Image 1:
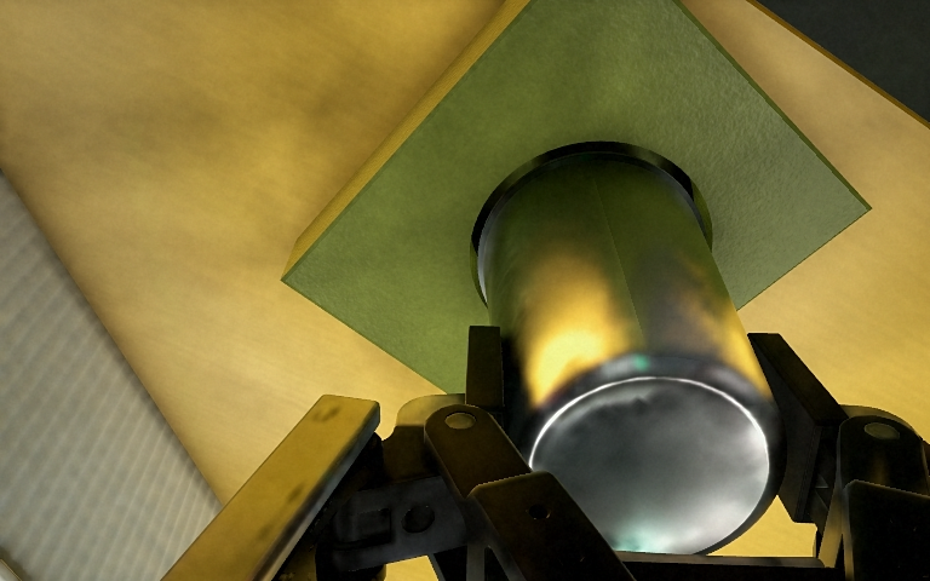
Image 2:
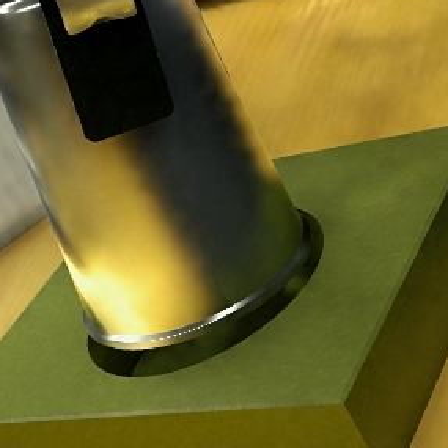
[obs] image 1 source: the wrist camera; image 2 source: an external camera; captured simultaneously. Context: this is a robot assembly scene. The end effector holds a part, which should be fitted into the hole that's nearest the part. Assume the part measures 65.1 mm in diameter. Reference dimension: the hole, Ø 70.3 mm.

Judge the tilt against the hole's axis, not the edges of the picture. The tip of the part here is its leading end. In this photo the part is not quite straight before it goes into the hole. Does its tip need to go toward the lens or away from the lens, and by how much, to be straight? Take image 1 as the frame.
Toward the lens, 5°
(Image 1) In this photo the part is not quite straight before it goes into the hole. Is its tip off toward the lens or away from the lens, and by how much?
Away from the lens, 5°
